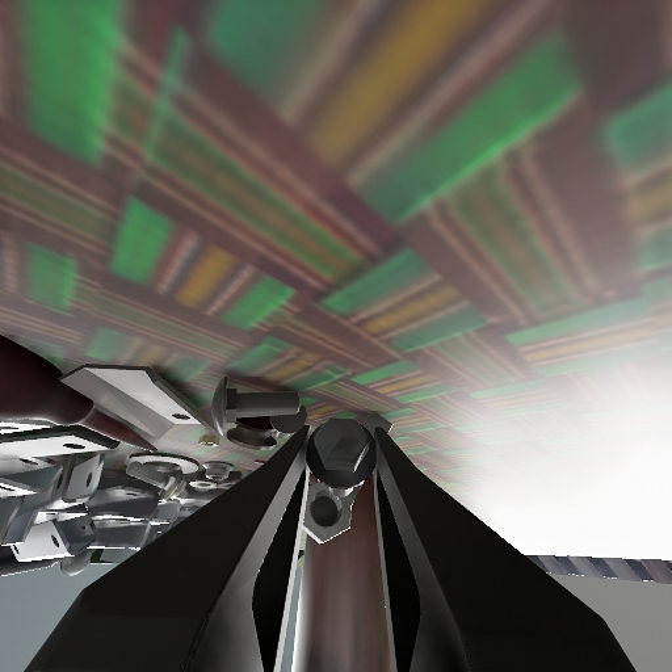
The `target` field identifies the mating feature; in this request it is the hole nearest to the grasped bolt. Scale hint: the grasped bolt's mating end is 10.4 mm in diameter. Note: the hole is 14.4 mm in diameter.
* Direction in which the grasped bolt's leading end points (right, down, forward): [0.00, 0.76, 0.64]

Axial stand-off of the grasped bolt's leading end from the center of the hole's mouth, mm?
Hard to tell when looking along the axis: about 7 to 23 mm. A look from the side would settle it.
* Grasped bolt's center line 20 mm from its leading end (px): (341, 461)
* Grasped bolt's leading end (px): (340, 484)
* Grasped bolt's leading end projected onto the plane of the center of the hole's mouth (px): (337, 490)
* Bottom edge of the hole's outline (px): (326, 527)
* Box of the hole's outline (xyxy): [310, 489, 342, 527]

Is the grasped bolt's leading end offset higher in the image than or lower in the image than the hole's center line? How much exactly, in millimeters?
7 mm higher

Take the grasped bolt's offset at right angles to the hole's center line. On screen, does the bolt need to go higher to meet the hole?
No
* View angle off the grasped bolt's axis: 23°

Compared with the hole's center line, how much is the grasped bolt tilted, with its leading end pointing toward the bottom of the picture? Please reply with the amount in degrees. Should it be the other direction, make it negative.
14

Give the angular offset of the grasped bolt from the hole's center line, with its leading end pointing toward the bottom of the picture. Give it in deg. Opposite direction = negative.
14
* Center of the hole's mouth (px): (326, 507)

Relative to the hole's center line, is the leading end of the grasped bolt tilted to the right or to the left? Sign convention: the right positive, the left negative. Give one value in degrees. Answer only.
5

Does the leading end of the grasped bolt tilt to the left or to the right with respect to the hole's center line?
Right
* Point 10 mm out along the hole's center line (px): (327, 505)
